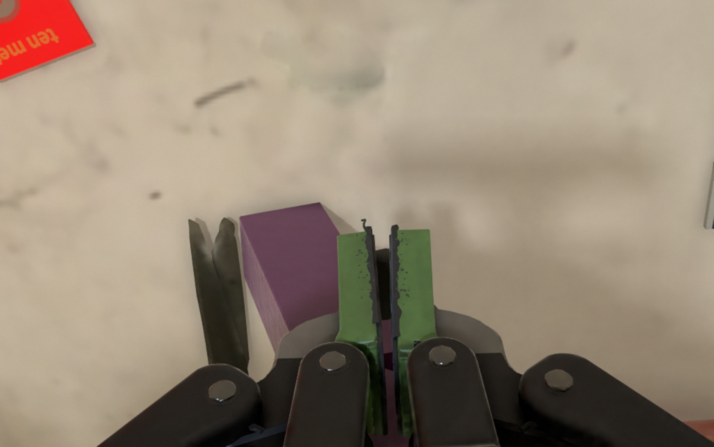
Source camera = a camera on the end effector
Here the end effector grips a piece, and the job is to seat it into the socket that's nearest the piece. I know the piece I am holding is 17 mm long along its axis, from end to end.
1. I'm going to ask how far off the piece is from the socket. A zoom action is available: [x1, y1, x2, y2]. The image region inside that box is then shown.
[290, 230, 460, 400]
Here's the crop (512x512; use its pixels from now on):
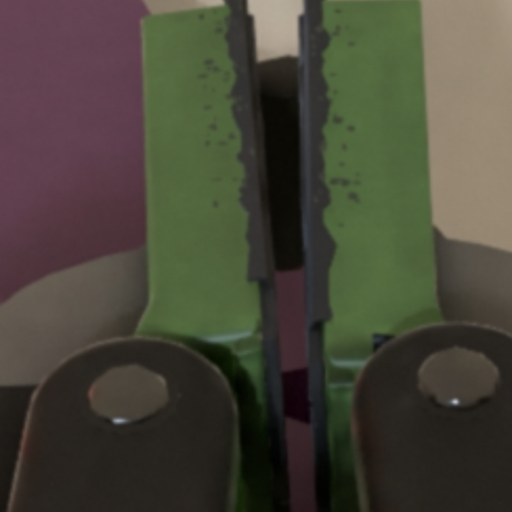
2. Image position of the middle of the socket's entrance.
(308, 394)
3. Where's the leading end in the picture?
(281, 260)
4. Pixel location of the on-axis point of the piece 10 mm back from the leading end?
(285, 149)
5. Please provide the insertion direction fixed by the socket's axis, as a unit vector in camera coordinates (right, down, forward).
[-0.02, 0.84, 0.54]
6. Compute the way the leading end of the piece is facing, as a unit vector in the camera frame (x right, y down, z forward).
[-0.02, 0.90, 0.44]
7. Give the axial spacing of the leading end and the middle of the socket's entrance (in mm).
15.7 mm
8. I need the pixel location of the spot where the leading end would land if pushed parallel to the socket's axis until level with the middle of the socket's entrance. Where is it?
(273, 407)
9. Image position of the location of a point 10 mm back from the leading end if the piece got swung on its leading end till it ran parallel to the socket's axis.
(286, 158)
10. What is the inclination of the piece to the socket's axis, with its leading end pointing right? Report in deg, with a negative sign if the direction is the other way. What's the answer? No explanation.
0.5
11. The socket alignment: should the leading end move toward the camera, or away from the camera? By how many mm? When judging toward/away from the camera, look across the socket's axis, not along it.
Away, 1.8 mm
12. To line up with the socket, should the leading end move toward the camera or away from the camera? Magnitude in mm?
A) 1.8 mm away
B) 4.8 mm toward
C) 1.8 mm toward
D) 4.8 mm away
A
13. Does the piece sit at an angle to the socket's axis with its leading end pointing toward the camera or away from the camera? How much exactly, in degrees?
Toward, 6.9 degrees
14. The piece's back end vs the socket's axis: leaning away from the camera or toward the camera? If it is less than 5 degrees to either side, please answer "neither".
Away
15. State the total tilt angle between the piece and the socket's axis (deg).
6.9 degrees
